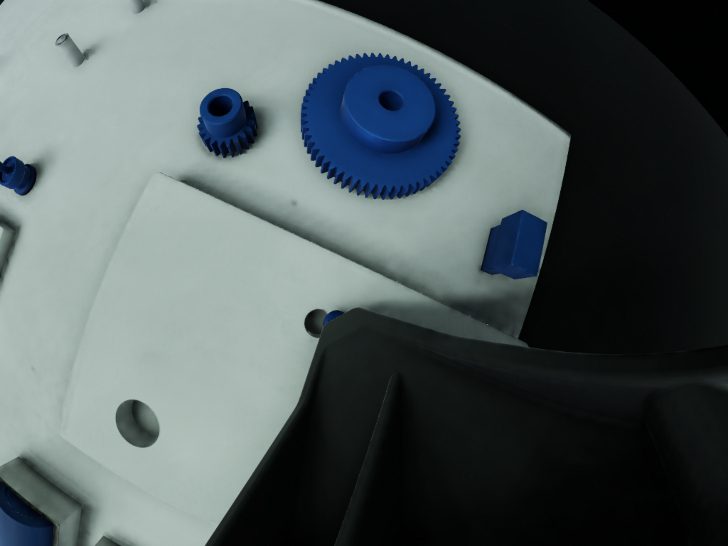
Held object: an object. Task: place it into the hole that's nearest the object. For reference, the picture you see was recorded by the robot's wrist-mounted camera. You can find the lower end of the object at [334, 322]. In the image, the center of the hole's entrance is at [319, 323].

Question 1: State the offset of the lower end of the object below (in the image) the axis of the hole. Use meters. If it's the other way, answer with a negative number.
-0.0004
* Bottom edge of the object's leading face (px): [333, 335]
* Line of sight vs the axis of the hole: 4°
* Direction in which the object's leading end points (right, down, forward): [-0.52, -0.11, 0.85]
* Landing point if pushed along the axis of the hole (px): [333, 322]
